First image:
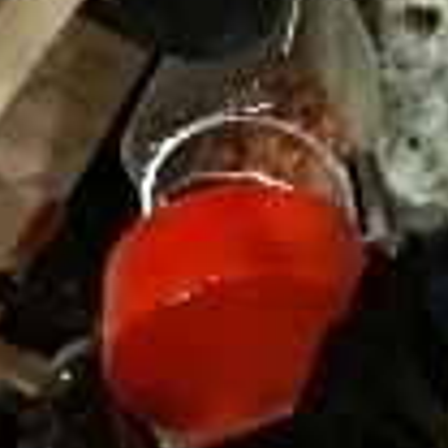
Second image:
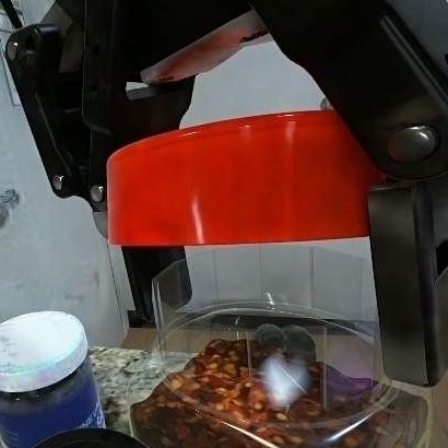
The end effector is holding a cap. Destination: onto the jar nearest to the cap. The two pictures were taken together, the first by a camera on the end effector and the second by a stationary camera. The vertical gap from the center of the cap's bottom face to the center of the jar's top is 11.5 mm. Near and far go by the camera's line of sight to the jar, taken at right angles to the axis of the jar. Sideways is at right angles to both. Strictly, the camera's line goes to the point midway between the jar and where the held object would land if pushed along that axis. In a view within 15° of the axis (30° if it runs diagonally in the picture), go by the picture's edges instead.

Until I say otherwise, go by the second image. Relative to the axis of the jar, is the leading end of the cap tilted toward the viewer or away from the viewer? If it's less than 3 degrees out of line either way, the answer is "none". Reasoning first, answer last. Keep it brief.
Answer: If it were straight, the cap would be seen about 71° from end-on
It's seen about 88° from end-on
Its back end leans 88 - 71 = 17° away from the viewer, so its leading end points toward the viewer
So: Toward
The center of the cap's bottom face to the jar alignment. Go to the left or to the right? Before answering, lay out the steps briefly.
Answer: Leading end at (227, 238), jar at (254, 279)
Gap along the axis ≈ 11.5 mm
Pushed straight on, it lands at (230, 281)
Its miss has a component of 24.5 px to the left
Scale that way ≈ 4.58 px/mm
Offset = 24.5 / 4.58 = 5.3 mm
So: Right
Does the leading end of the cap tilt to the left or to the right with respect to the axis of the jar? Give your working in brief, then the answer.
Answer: Leading end at (227, 238)
20 mm back along its center line: (225, 155)
If it were straight, that would be at (220, 156)
The difference has a component of 4.7 px to the right
At about 4.87 px/mm, that's 4.7 / 4.87 = 1.0 mm
Its back end leans asin(1.0 / 20) = 3° that way, so its leading end points to the left
So: Left
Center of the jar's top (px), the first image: (236, 262)
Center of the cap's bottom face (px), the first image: (239, 278)
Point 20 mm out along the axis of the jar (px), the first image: (223, 321)
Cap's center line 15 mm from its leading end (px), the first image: (246, 336)
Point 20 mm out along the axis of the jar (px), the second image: (250, 200)
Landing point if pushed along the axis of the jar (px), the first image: (246, 246)
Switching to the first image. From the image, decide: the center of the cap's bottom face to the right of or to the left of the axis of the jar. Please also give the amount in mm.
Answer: 1.5 mm right
